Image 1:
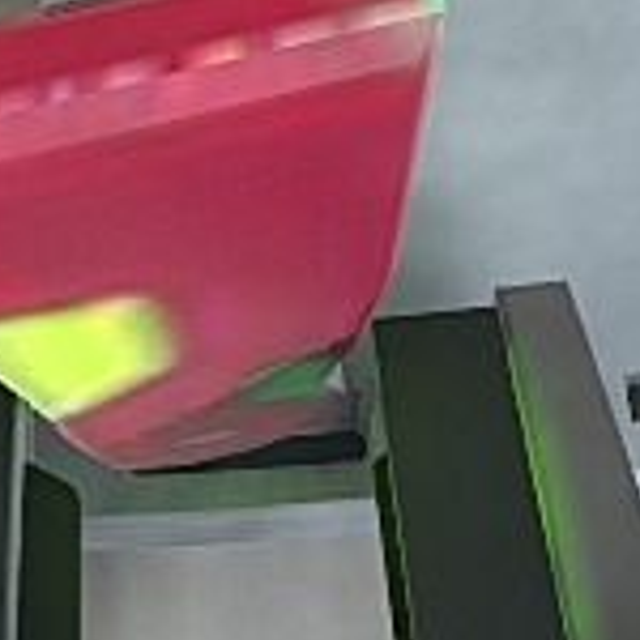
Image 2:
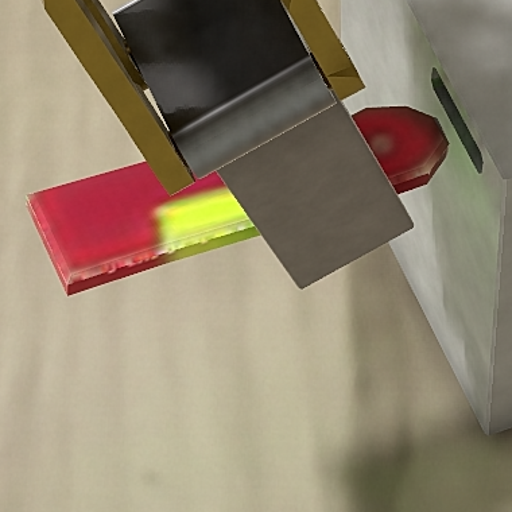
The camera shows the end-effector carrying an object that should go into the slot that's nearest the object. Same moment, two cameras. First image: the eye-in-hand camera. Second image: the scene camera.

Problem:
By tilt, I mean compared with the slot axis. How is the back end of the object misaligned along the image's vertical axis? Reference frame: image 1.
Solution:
Tilted down
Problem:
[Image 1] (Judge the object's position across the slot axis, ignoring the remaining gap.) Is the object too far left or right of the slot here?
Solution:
left
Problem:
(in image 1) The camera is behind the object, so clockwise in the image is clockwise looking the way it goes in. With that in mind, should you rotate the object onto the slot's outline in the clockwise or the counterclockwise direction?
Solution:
Rotate it in the clockwise direction.
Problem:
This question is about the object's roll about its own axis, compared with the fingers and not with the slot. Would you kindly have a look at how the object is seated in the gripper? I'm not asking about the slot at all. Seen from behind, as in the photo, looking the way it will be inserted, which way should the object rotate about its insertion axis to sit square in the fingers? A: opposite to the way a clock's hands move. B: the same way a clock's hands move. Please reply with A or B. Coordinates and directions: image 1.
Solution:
B
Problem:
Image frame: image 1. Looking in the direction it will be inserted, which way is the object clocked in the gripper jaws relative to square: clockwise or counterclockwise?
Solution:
Counterclockwise
